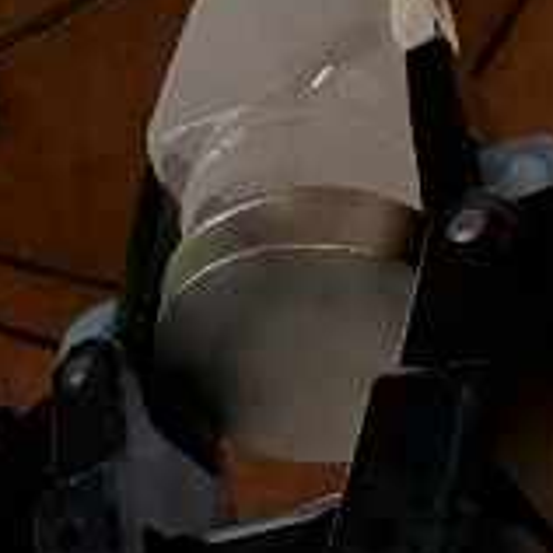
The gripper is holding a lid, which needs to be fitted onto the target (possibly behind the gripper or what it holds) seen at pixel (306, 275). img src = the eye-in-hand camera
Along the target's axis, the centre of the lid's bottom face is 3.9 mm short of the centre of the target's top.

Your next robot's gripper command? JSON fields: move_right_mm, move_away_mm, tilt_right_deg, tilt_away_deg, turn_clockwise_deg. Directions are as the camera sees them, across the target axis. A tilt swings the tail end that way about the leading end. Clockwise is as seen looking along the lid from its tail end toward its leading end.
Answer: {"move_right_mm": -2.5, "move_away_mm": -2.8, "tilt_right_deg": 1, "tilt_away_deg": -6, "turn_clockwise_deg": 0}
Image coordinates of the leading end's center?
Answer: (323, 309)
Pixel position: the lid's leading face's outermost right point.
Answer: (486, 319)
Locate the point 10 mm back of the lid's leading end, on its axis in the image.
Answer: (319, 364)
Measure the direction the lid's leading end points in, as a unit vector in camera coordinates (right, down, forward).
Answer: [0.11, -0.59, 0.80]
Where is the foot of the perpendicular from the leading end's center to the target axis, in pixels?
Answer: (305, 293)
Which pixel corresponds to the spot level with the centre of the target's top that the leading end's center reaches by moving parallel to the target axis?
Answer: (324, 292)
